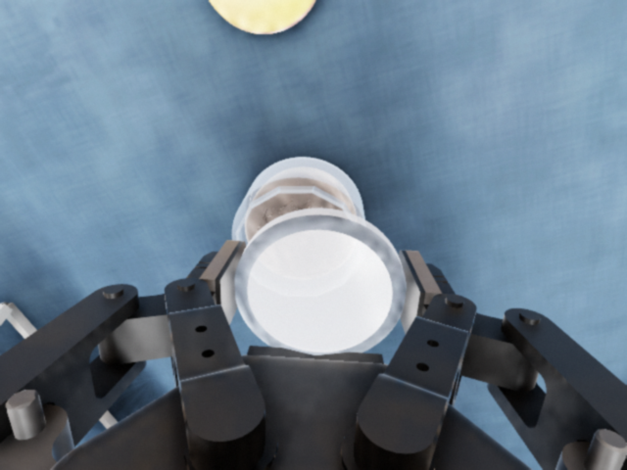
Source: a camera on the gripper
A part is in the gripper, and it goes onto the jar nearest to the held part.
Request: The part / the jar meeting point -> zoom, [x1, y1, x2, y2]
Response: [230, 100, 570, 440]
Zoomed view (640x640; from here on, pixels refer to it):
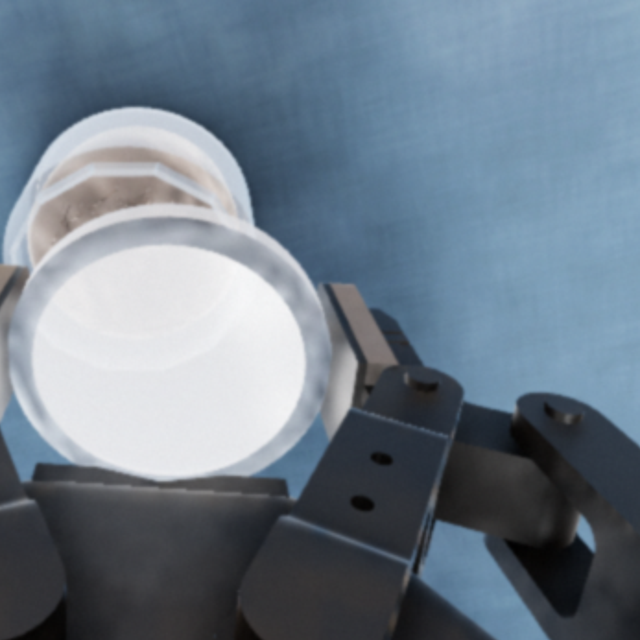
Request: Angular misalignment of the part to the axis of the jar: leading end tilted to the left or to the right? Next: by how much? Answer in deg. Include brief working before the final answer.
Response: Leading end at (168,349)
10 mm back along its center line: (166,378)
If it were straight, that would be at (166,381)
The difference has a component of 0.4 px to the left
At about 5.38 px/mm, that's 0.4 / 5.38 = 0.1 mm
Its rear end leans asin(0.1 / 10) = 1° that way, so its leading end points to the right
=> Right, 1°
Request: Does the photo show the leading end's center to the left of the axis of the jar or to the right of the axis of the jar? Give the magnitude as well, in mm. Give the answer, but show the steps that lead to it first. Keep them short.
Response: Leading end at (168,349), jar at (128,278)
Gap along the axis ≈ 26.4 mm
Pushed straight on, it lands at (173,280)
Its miss has a component of 44.6 px to the right
Scale that way ≈ 4.36 px/mm
Offset = 44.6 / 4.36 = 10.2 mm
=> Right, 10.2 mm
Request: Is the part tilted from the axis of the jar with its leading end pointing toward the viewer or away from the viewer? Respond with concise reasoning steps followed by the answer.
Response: If it were straight, the part would be seen about 36° from end-on
It's seen about 32° from end-on
Its rear end leans 36 - 32 = 4° toward the viewer, so its leading end points away from the viewer
=> Away
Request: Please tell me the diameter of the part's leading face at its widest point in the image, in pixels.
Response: 311 px
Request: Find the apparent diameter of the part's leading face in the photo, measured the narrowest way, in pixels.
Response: 266 px
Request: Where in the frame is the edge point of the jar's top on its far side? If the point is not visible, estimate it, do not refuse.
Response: (119,373)
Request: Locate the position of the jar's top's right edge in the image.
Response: (248,291)
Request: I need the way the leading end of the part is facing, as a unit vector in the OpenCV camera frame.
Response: [0.05, -0.42, 0.91]
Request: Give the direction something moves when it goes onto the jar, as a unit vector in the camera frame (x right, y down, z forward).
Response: [0.05, -0.49, 0.87]
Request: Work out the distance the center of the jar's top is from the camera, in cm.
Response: 17.0 cm
